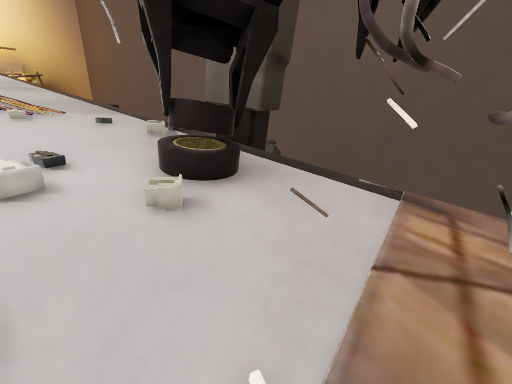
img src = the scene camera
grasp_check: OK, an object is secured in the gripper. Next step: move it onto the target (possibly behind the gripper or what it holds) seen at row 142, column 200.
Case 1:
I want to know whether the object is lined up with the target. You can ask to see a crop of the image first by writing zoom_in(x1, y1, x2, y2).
zoom_in(140, 40, 310, 210)
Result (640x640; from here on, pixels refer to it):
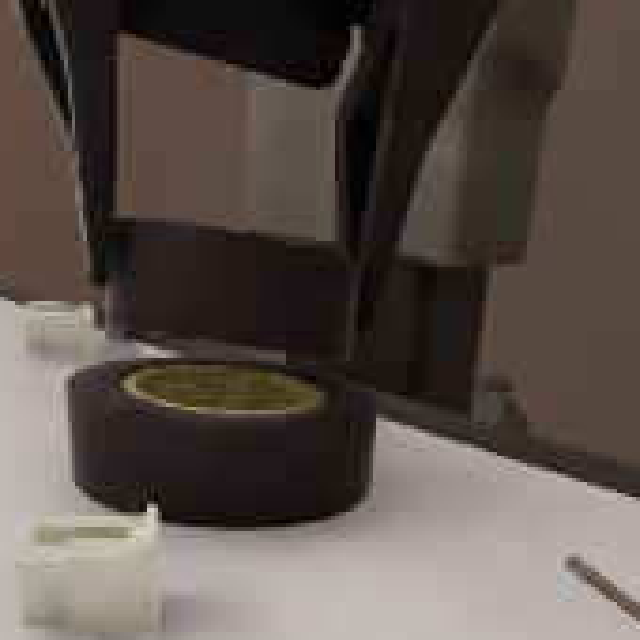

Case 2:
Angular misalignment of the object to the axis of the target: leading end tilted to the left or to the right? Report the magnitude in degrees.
4 degrees left

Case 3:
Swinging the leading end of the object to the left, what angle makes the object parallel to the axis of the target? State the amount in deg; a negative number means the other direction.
-4

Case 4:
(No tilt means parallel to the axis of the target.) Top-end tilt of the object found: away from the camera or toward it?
The top end is tilted 10° away from the camera.

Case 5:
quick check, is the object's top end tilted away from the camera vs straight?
yes

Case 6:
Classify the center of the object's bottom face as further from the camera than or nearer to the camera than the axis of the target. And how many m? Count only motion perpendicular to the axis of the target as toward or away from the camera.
Unclear from this view: probably between 0.0070 m nearer and 0.0070 m further. A closer look or another angle would help.
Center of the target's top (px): (229, 386)
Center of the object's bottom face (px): (232, 345)
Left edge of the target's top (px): (66, 375)
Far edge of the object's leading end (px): (230, 344)
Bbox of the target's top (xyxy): [64, 355, 378, 429]
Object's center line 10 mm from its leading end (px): (236, 294)
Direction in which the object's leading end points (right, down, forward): [-0.15, 0.96, 0.23]
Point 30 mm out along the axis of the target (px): (231, 228)
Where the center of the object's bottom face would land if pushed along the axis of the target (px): (231, 383)
